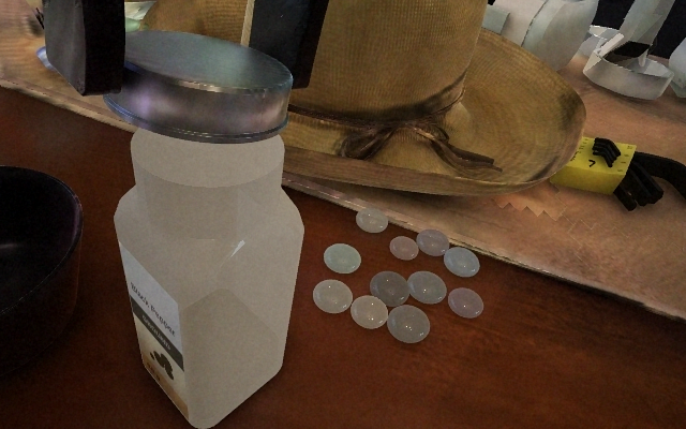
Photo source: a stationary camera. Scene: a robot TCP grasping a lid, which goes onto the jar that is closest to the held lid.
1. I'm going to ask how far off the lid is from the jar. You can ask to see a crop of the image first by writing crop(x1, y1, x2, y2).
crop(30, 0, 360, 330)
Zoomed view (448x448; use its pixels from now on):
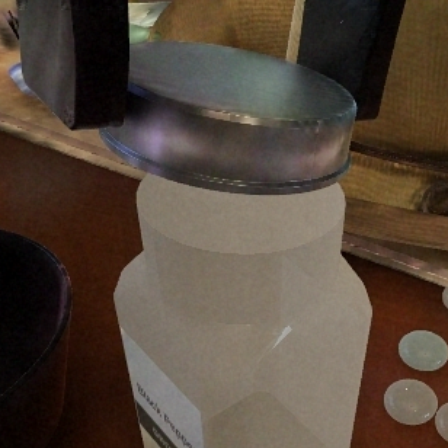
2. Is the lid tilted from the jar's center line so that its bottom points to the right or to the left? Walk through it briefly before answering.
Bottom at (232, 142)
10 mm back along its center line: (236, 88)
If it were straight, that would be at (229, 89)
The difference has a component of 6.8 px to the right
At about 6.0 px/mm, that's 6.8 / 6.0 = 1.1 mm
Its back end leans asin(1.1 / 10) = 6° that way, so its bottom points to the left
=> left
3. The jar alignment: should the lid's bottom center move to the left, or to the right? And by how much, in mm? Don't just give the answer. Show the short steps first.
Bottom at (232, 142), jar at (245, 193)
Gap along the axis ≈ 8.3 mm
Pushed straight on, it lands at (234, 182)
Its miss has a component of 10.5 px to the left
Scale that way ≈ 5.47 px/mm
Offset = 10.5 / 5.47 = 1.9 mm
=> 1.9 mm right
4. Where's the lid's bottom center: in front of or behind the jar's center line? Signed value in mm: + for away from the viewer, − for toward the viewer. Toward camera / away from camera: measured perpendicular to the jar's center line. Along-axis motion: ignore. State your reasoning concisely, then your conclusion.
Bottom at (232, 142), jar at (245, 193)
Gap along the axis ≈ 8.3 mm
Pushed straight on, it lands at (234, 182)
Its miss has a component of 11.6 px away from the viewer
Scale that way ≈ 2.71 px/mm
Offset = 11.6 / 2.71 = 4.3 mm
=> 4.3
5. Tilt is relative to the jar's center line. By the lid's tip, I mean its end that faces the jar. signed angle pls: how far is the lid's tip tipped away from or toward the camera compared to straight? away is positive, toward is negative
-6°
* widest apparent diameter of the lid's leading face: 253 px
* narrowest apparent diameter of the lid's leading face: 88 px
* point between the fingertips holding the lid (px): (225, 117)
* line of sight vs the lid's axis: 69°
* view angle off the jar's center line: 59°
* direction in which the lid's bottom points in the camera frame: [-0.24, 0.83, 0.51]
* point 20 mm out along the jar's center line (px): (241, 90)
